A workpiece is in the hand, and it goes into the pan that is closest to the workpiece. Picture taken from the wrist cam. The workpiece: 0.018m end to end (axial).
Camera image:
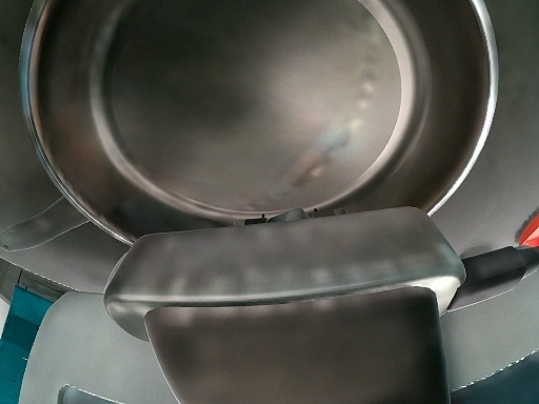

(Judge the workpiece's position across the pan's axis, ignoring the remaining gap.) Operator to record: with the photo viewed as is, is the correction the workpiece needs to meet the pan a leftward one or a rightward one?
Leftward
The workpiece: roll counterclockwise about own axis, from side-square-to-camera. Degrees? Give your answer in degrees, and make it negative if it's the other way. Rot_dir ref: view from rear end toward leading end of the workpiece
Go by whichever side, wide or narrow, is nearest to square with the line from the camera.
25.5
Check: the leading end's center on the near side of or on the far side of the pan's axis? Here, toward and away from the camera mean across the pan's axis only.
far side
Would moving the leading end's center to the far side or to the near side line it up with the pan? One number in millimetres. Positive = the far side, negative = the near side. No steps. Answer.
-20
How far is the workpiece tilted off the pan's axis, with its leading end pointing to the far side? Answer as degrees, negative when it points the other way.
-0.3
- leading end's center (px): [291, 219]
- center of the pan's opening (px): [257, 170]
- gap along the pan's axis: 14 mm
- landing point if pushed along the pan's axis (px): [289, 197]
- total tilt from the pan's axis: 0.4 deg
